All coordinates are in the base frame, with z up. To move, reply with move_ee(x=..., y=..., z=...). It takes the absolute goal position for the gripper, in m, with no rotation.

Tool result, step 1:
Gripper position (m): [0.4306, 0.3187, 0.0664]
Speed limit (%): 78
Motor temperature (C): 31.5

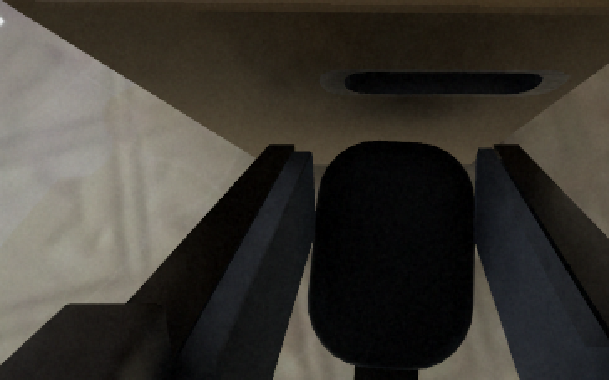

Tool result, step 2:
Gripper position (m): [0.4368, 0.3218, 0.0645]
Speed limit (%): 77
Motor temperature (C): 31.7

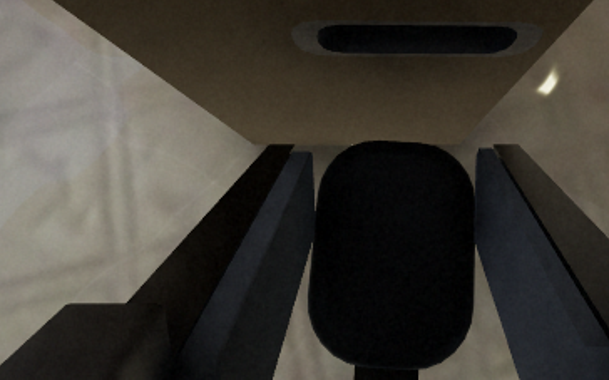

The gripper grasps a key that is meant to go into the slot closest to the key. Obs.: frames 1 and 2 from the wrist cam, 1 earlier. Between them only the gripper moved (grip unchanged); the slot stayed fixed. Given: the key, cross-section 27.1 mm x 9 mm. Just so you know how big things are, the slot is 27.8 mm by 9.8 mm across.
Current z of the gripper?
0.0645
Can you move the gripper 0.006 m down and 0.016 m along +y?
move_ee(x=0.4368, y=0.3378, z=0.0585)
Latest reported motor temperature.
31.7 C
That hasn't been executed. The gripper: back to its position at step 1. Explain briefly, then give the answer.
Now at [0.4368, 0.3218, 0.0645]
Move by [-0.0062, -0.0031, 0.0019]
x: 0.4368 - 0.0062 = 0.4306
y: 0.3218 - 0.0031 = 0.3187
z: 0.0645 + 0.0019 = 0.0664
Answer: move_ee(x=0.4306, y=0.3187, z=0.0664)
